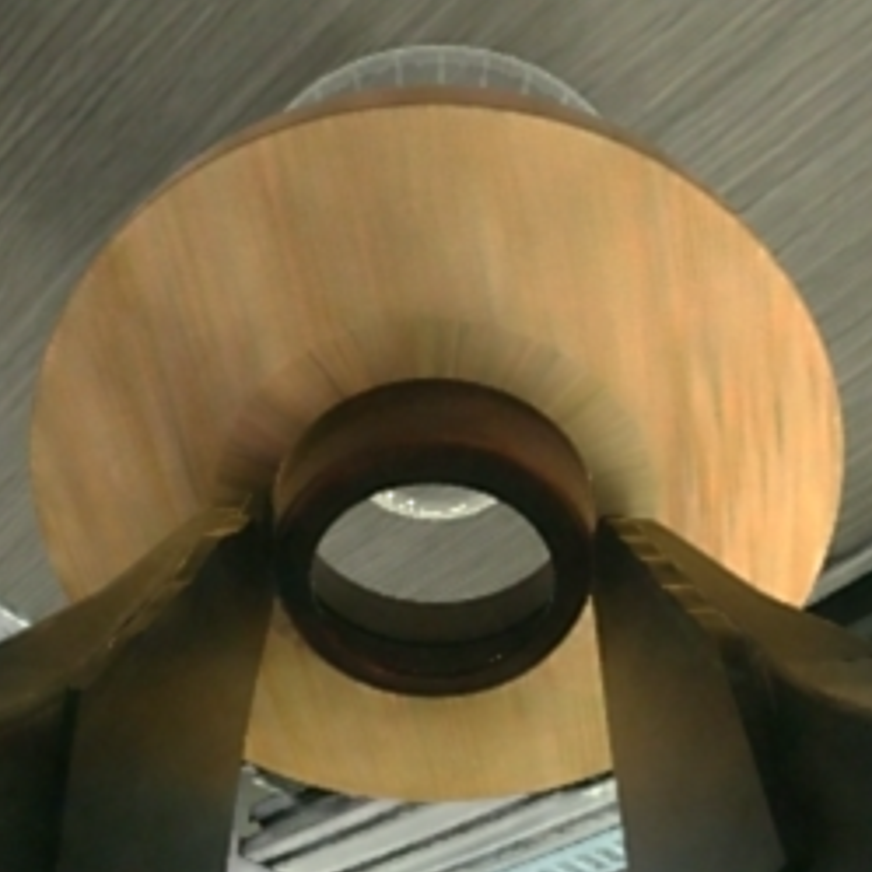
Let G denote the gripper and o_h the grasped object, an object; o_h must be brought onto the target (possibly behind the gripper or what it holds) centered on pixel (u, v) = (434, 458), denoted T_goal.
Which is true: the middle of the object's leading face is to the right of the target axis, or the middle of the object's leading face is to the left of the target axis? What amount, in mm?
0.3 mm right
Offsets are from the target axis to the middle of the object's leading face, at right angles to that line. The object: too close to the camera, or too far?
Too close
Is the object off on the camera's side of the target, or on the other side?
the camera's side
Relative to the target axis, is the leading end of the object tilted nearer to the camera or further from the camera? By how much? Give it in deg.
12.2° further
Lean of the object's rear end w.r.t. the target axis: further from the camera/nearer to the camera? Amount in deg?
12.2° nearer
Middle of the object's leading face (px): [435, 479]
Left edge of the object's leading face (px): [57, 465]
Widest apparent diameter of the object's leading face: 766 px
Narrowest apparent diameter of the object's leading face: 665 px
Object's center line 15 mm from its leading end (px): [433, 535]
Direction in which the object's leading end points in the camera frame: [0.05, -0.44, 0.90]
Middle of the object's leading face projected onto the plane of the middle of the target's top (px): [438, 377]
